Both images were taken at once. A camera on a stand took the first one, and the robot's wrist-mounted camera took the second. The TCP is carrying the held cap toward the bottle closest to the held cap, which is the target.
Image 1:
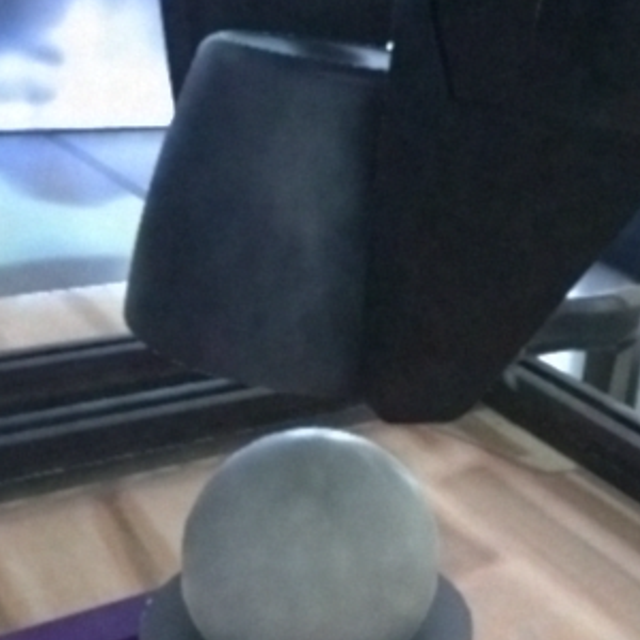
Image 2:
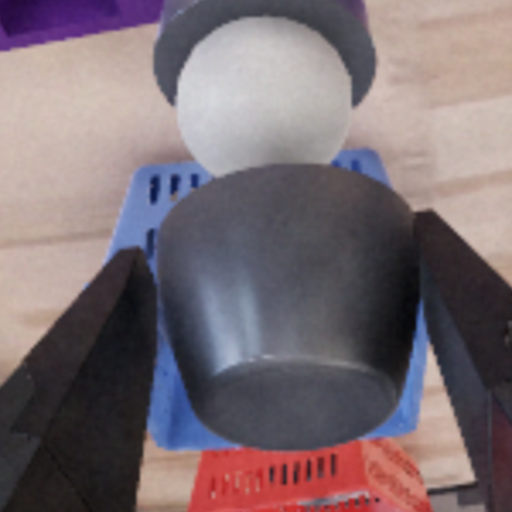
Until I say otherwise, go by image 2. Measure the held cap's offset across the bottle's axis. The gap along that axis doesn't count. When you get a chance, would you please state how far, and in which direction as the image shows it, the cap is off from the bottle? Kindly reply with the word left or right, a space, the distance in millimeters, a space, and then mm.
right 3.0 mm

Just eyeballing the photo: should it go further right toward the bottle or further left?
It should go further left.

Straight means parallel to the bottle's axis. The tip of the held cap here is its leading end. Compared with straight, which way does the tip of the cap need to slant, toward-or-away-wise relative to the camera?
Toward the camera

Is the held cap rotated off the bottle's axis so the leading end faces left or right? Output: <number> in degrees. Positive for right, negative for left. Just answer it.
0
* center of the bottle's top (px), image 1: (314, 442)
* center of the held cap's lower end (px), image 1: (324, 326)
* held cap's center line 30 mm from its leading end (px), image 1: (352, 65)
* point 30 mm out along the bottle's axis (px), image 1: (317, 209)
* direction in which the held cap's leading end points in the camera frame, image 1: [-0.16, 0.92, 0.35]
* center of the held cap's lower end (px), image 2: (288, 250)
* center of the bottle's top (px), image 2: (266, 173)
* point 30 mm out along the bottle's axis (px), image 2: (273, 319)
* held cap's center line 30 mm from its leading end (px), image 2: (298, 405)
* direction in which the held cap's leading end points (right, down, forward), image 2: [-0.03, -0.62, 0.78]
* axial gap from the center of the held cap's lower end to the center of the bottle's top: 16.7 mm
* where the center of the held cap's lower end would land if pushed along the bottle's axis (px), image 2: (283, 172)
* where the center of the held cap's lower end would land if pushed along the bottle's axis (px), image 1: (322, 452)
